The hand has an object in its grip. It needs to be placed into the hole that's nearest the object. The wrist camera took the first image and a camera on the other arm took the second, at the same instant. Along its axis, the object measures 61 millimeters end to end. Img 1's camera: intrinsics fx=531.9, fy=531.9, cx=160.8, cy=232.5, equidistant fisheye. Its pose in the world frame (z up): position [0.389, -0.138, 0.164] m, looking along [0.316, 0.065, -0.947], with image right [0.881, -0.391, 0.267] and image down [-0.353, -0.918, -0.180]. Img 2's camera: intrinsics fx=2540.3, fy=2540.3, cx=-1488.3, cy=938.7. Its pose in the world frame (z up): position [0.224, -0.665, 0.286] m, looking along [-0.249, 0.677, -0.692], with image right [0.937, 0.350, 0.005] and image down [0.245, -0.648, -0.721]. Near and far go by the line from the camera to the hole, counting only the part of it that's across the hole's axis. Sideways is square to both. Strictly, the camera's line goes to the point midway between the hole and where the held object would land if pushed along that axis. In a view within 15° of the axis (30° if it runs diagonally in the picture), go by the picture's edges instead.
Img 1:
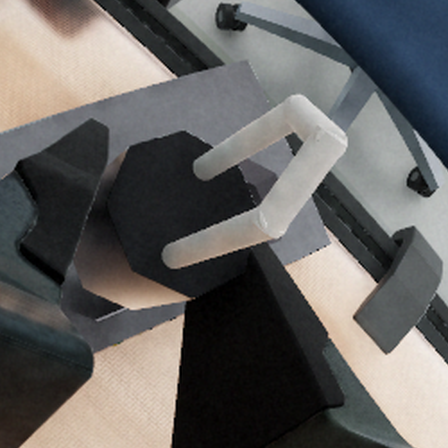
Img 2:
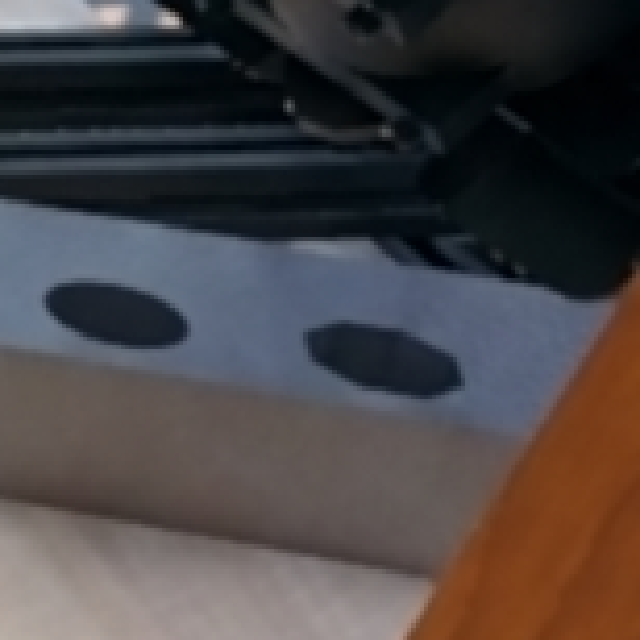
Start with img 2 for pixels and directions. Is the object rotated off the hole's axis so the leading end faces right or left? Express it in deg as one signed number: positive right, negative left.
-9

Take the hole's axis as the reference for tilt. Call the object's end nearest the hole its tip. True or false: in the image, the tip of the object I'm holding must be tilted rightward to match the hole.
True

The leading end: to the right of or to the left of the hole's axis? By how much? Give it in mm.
1.8 mm right

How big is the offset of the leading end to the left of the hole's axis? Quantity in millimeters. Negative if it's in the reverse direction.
-1.8
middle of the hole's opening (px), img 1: (96, 265)
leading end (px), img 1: (129, 240)
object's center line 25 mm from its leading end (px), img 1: (186, 212)
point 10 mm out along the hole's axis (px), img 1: (103, 260)
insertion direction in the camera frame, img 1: [-0.27, 0.18, 0.95]
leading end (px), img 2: (487, 203)
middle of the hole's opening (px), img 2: (383, 359)
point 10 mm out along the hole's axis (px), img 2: (410, 313)
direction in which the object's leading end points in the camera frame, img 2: [-0.14, 0.65, 0.75]
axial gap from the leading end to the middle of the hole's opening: 33.1 mm
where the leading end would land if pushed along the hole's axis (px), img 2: (394, 360)
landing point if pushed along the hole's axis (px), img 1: (103, 261)

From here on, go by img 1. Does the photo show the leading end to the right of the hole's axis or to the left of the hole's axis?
right
